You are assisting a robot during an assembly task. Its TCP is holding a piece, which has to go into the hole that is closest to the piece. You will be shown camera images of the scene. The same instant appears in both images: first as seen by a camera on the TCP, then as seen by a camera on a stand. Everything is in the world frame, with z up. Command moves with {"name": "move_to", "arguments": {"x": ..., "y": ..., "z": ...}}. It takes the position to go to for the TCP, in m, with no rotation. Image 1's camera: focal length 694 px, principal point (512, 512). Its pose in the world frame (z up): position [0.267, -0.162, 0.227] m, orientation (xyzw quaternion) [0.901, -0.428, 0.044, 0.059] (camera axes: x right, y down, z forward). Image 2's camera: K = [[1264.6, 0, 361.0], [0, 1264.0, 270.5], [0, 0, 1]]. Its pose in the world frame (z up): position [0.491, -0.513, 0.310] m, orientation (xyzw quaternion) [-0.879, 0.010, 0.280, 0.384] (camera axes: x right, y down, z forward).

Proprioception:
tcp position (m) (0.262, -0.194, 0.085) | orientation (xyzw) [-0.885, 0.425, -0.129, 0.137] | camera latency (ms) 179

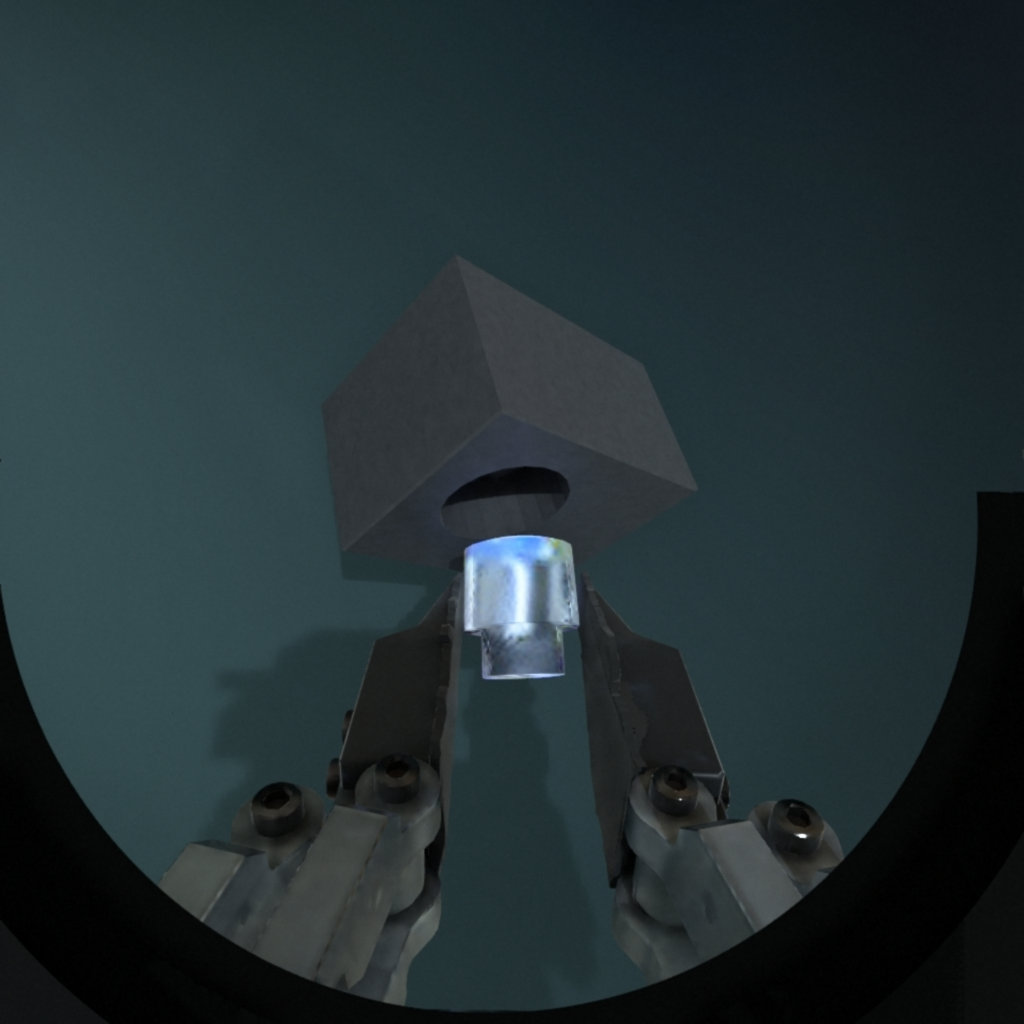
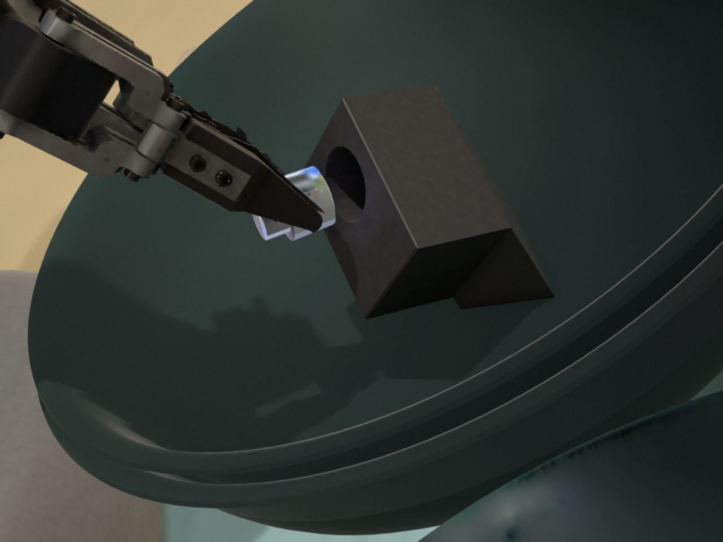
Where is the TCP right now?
(0.262, -0.194, 0.085)
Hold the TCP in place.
{"name": "move_to", "arguments": {"x": 0.262, "y": -0.194, "z": 0.085}}
